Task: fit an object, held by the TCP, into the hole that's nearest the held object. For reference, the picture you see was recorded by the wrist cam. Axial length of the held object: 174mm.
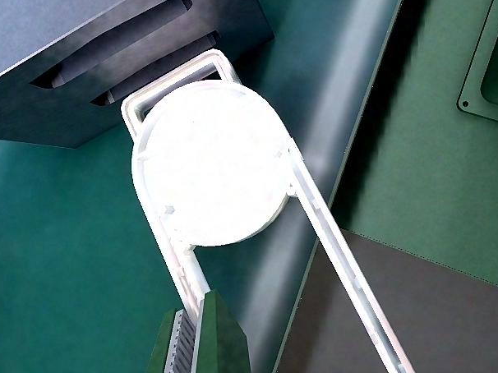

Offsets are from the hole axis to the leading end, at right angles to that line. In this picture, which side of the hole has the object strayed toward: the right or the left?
It has strayed toward the right.
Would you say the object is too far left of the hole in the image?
No
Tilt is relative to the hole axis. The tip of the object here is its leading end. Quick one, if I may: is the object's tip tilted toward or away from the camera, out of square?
Away
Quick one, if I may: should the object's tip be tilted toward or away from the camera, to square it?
Toward
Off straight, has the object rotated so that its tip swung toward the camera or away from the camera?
Away from the camera
